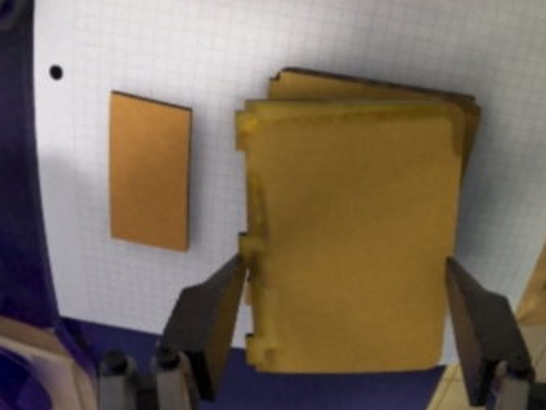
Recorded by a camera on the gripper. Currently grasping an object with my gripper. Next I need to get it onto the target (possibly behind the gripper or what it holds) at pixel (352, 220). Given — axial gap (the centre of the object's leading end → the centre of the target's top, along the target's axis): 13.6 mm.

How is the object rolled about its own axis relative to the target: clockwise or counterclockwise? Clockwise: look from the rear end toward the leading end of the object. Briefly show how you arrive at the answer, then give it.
Across its leading end, its midline runs from (240, 246) to (451, 249)
Matched to the target, that would run from (240, 233) to (448, 262)
So it's rolled about 8° counterclockwise
=> Counterclockwise
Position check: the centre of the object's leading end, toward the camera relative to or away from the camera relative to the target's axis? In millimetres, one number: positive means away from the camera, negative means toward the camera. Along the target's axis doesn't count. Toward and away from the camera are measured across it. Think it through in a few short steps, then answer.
Leading end at (346, 250), target at (352, 220)
Gap along the axis ≈ 13.6 mm
Pushed straight on, it lands at (344, 228)
Its miss has a component of 7.3 px away from the camera
Scale that way ≈ 2.27 px/mm
Offset = 7.3 / 2.27 = 3.2 mm
=> 3.2
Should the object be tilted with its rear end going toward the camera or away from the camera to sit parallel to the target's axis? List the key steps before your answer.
If it were straight, the object would be seen about 36° from end-on
It's seen about 26° from end-on
Its rear end leans 36 - 26 = 10° toward the camera, so its leading end points away from the camera
=> Away
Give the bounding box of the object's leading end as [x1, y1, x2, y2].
[236, 95, 463, 366]
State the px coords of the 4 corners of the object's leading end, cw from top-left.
(236, 95), (463, 102), (438, 366), (249, 365)
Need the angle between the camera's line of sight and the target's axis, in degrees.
33°
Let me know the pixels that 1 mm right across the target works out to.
2.7
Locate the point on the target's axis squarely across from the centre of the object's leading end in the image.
(354, 242)
